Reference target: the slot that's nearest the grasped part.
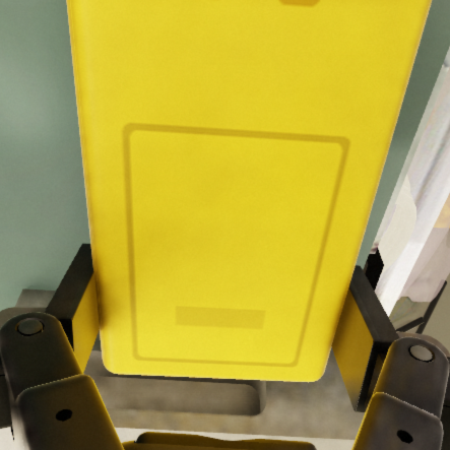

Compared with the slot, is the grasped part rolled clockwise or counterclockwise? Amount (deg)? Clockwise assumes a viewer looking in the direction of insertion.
1 degree counterclockwise
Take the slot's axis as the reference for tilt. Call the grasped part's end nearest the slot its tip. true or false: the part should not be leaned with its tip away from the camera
false
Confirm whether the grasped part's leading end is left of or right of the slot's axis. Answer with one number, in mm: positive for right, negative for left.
18.0
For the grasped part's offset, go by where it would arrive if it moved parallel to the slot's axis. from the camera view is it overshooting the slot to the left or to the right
to the right
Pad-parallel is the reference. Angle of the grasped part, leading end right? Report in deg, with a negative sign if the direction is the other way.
1
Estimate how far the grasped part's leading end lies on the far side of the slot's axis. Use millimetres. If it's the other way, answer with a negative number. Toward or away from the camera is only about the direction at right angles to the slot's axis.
-2.0
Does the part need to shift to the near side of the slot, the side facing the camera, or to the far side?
far
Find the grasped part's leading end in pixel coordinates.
(213, 363)
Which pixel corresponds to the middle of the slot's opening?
(157, 381)
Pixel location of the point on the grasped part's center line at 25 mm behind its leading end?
(219, 304)
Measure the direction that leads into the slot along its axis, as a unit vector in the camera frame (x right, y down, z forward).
[-0.07, 0.76, 0.64]
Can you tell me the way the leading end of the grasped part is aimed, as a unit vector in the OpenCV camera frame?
[-0.07, 0.81, 0.58]
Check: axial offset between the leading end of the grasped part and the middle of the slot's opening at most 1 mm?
no
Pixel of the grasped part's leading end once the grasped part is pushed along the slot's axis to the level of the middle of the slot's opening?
(211, 387)
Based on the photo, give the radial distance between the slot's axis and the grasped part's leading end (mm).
18.1
